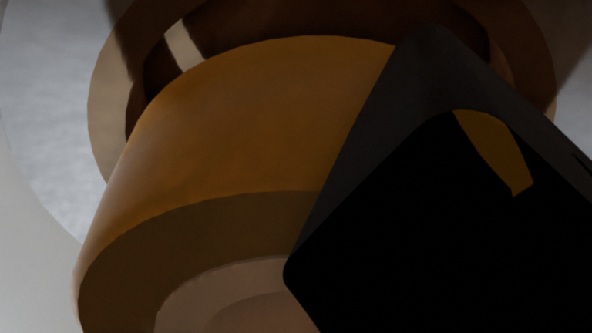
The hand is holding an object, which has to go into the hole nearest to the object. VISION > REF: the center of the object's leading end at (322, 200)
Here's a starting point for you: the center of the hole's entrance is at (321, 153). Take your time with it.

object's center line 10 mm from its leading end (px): (318, 274)
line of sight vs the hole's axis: 42 degrees
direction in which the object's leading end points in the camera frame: [0.07, -0.69, 0.72]
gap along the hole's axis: 0.005 m
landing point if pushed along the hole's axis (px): (319, 166)
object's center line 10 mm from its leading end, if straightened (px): (328, 274)
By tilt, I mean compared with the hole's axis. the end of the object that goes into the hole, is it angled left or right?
right
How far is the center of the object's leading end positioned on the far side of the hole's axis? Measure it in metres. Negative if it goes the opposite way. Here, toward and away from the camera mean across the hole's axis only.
0.002
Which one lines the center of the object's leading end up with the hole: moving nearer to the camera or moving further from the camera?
nearer
